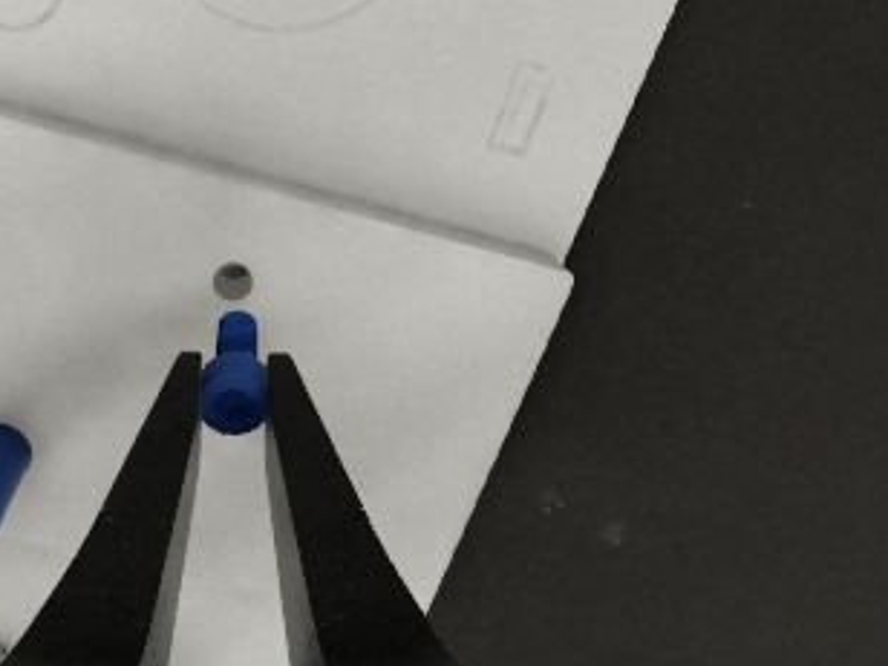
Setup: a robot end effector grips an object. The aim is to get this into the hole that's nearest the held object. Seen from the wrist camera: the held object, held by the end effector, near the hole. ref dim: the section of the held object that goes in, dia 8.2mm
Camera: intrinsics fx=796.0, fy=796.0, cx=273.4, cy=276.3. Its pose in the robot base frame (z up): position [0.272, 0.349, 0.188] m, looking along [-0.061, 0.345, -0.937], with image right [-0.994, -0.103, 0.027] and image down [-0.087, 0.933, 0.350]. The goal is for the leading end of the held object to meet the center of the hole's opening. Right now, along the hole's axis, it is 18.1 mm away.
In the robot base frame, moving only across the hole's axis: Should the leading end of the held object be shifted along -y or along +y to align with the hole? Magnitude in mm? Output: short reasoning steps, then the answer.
Move right ≈ -1.5 mm, along [-1.00, -0.04, 0.00]
Move farther from the camera ≈ -2.6 mm, along [-0.04, 1.00, 0.00]
y: -1.5 × -0.04 + -2.6 × 1.0 = -2.5 mm
=> 2.5 mm -y
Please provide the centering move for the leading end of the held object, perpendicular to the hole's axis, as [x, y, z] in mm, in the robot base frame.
[1.6, -2.5, 0.0]
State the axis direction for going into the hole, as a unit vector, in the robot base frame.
[0.00, 0.00, -1.00]
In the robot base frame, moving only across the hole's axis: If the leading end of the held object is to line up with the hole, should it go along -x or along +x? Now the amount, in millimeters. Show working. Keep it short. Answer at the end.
Move right ≈ -1.5 mm, along [-1.00, -0.04, 0.00]
Move farther from the camera ≈ -2.6 mm, along [-0.04, 1.00, 0.00]
x: -1.5 × -1.0 + -2.6 × -0.04 = 1.6 mm
=> 1.6 mm +x
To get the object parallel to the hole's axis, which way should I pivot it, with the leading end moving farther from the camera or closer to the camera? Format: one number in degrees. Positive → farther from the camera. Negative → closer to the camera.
5
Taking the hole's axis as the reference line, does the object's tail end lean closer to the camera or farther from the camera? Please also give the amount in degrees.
5 deg farther
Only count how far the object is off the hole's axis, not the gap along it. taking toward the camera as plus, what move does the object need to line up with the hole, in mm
+2.6 mm
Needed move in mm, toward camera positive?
2.6 mm
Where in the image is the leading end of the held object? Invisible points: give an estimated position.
(237, 326)
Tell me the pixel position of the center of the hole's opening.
(232, 282)
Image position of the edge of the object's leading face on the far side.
(237, 343)
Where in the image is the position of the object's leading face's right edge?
(258, 327)
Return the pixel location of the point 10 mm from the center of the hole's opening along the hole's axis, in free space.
(231, 299)
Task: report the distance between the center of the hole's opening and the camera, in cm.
18.0 cm
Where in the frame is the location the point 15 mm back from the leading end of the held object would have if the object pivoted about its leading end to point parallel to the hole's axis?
(236, 358)
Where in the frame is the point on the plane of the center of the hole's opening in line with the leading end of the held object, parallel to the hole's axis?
(239, 293)
